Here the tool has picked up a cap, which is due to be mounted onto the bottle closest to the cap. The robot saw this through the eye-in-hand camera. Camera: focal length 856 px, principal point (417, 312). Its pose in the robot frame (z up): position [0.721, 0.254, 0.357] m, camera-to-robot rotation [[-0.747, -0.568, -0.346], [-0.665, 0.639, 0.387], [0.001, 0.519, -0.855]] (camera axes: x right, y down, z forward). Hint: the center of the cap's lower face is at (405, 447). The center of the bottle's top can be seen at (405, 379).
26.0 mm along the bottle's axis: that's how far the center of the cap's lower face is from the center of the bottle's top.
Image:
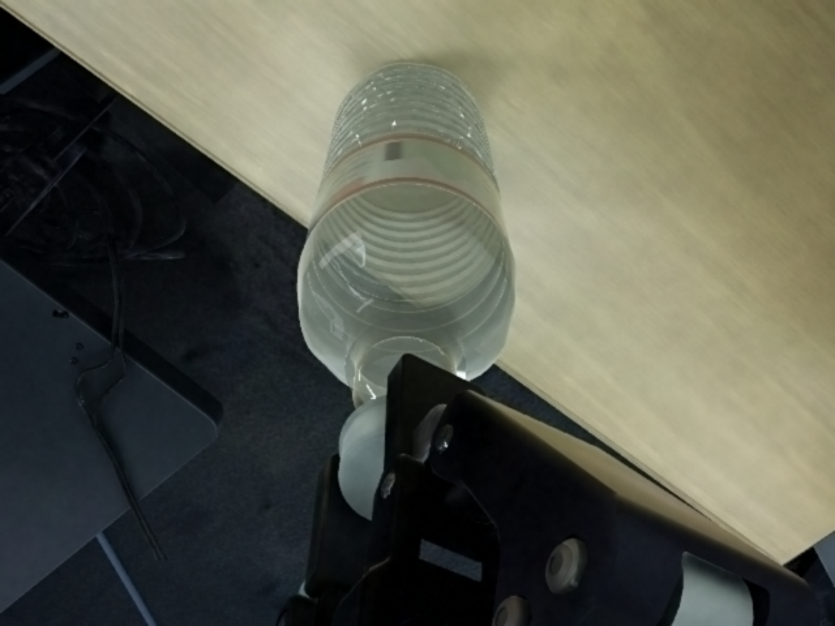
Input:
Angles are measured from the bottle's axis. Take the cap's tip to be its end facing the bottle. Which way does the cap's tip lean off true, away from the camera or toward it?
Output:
Away
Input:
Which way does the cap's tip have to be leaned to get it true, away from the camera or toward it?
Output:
Toward
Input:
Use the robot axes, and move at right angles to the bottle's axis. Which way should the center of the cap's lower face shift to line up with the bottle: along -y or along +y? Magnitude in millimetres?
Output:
0 mm
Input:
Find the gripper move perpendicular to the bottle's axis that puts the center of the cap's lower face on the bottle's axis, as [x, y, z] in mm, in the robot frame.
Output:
[0.2, 0.3, 0.0]
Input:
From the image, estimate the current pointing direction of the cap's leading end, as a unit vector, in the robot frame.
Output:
[-0.07, 0.00, -1.00]
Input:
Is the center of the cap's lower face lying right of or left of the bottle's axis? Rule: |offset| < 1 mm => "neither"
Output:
neither
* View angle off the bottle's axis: 36°
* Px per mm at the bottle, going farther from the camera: 3.3
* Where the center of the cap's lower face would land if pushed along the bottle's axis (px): (406, 378)
